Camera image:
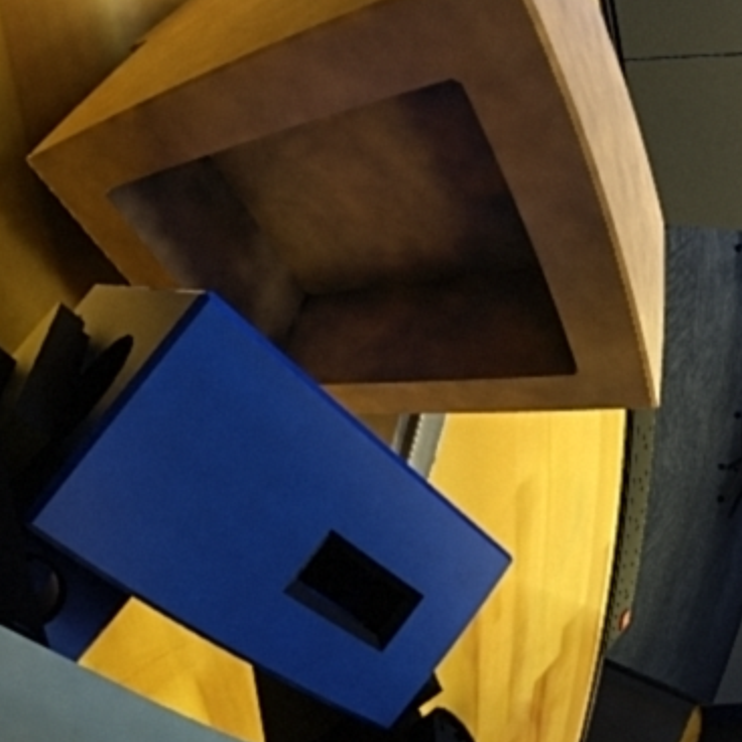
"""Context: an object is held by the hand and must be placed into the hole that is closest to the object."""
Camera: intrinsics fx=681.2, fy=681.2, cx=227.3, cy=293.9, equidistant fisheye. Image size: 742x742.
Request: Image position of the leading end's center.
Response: (269, 398)

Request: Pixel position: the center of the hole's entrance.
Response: (333, 277)

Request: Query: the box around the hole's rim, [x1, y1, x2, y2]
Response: [102, 76, 579, 385]

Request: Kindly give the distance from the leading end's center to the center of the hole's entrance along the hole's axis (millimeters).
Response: 30 mm

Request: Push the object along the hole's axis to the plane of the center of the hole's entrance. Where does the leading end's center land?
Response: (329, 278)

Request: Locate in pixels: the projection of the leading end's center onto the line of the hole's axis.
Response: (273, 398)

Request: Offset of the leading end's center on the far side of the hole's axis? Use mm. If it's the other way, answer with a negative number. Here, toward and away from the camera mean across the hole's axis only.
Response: +1

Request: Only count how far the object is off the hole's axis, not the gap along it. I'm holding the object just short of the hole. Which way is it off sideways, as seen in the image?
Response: Left.

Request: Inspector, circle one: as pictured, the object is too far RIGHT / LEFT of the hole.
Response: Left

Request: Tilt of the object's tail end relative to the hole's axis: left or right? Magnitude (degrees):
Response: left, 10.5°

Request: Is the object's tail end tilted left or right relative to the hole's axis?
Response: left

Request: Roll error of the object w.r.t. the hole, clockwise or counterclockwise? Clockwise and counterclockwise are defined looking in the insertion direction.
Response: counterclockwise

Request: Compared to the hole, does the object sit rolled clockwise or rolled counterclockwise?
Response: counterclockwise

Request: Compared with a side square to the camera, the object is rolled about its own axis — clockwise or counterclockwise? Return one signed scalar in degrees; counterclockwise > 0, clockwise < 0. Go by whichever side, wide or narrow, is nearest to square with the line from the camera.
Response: -24.4

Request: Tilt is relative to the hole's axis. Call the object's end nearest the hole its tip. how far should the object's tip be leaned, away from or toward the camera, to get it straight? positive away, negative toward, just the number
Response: +21.0°

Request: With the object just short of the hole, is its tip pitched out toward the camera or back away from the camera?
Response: Out toward the camera
